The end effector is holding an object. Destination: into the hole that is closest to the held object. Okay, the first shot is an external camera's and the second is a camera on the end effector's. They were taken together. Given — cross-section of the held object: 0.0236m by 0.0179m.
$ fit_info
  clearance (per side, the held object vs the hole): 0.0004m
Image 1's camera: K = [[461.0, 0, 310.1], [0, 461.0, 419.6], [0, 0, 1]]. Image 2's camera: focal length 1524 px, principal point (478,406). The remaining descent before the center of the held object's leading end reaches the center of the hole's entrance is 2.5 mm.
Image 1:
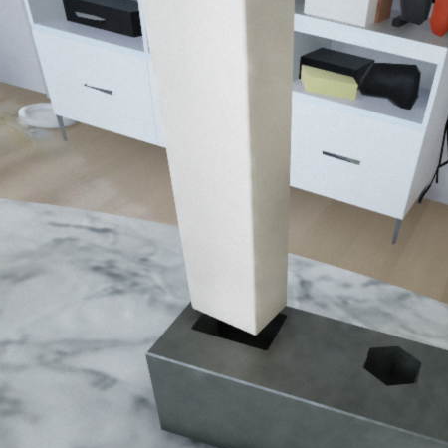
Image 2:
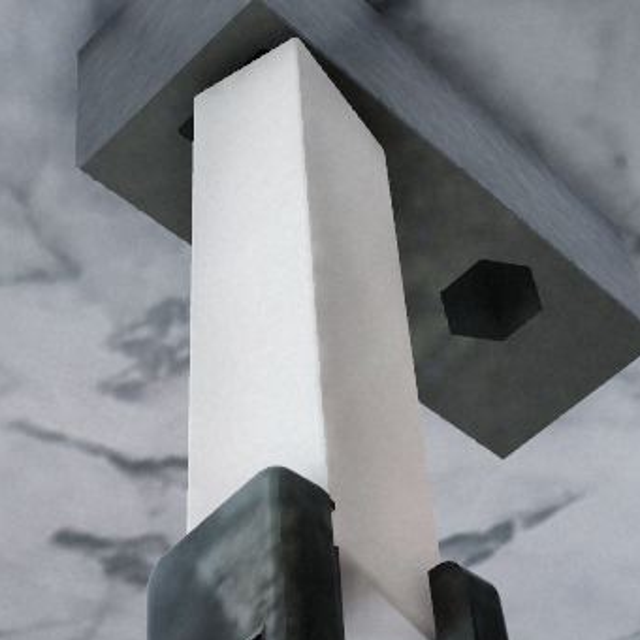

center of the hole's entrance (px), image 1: (240,321)
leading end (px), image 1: (240,307)
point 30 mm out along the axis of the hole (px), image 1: (239,228)
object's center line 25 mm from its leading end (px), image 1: (235,230)
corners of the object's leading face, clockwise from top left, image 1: (191,308), (226,280), (287,305), (256,337)
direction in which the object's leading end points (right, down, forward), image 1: [-0.06, 0.63, 0.78]
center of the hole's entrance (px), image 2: (280,137)
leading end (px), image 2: (291,123)
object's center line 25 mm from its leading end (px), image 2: (297,226)
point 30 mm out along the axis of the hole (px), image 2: (299,260)
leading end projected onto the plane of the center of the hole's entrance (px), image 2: (289,114)
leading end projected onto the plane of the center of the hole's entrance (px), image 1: (240,313)

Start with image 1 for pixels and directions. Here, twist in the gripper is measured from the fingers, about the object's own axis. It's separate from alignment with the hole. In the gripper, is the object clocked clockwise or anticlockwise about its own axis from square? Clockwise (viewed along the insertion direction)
clockwise

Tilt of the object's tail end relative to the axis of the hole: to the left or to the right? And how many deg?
3 degrees left

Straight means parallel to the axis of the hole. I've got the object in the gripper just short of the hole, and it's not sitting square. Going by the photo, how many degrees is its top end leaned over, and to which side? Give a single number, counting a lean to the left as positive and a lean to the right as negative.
3°

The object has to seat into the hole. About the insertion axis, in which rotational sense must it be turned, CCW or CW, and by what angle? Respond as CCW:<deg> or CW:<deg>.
CCW:12

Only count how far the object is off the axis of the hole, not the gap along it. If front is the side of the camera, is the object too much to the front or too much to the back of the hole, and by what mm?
Too much to the back, 4.1 mm.

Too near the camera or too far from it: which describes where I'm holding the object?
Too far from it.

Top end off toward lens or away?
toward

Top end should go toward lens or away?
away
